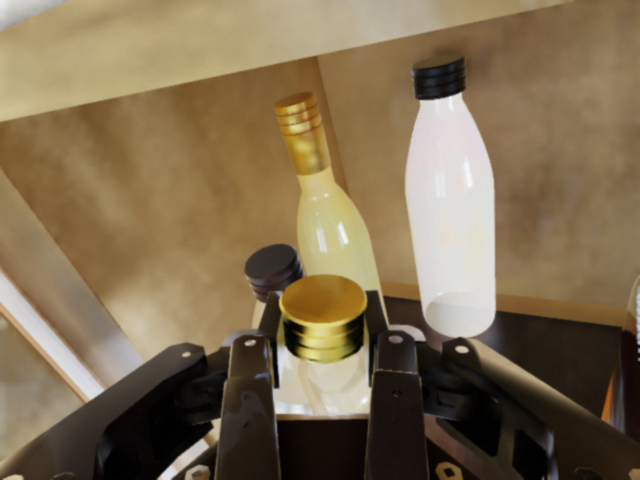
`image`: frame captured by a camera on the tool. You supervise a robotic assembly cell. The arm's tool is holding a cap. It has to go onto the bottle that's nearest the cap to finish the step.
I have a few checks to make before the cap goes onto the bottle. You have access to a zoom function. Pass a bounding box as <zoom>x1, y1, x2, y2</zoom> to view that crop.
<zoom>230, 260, 400, 430</zoom>
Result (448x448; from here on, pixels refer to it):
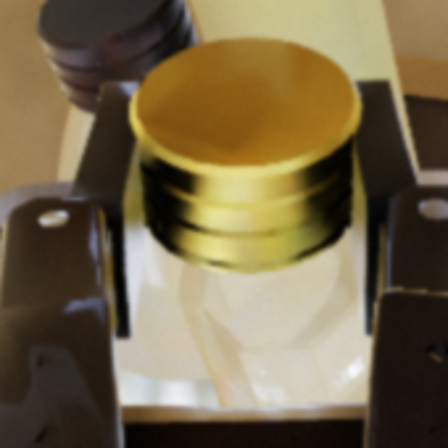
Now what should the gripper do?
Swing the cap's upper end 13 deg left and 2 deg toward the camera, pivoting on its leading end. Move the cap 0.8 mm right and 10.0 mm toward the camera. Then slide it straight on.
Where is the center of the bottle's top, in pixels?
(280, 268)
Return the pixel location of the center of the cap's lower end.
(249, 193)
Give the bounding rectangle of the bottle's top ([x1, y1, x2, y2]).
[179, 188, 386, 363]
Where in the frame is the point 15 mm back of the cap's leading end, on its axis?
(245, 115)
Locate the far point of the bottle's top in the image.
(255, 195)
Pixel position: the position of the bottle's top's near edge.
(311, 356)
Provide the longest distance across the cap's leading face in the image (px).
220 px
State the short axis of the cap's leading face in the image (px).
149 px
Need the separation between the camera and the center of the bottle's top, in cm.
16.1 cm
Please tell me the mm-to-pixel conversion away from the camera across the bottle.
5.2
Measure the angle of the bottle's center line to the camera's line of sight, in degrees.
41 deg
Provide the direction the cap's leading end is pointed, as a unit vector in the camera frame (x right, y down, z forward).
[0.04, 0.89, 0.46]
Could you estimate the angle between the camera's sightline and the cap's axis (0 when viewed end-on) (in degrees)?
49 deg
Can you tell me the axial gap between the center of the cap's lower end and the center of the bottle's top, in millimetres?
7.1 mm
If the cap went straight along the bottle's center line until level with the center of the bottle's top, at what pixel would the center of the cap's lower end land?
(259, 223)
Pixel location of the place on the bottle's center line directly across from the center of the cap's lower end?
(269, 237)
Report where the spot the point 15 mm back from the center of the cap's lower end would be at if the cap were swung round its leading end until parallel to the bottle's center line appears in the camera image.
(224, 123)
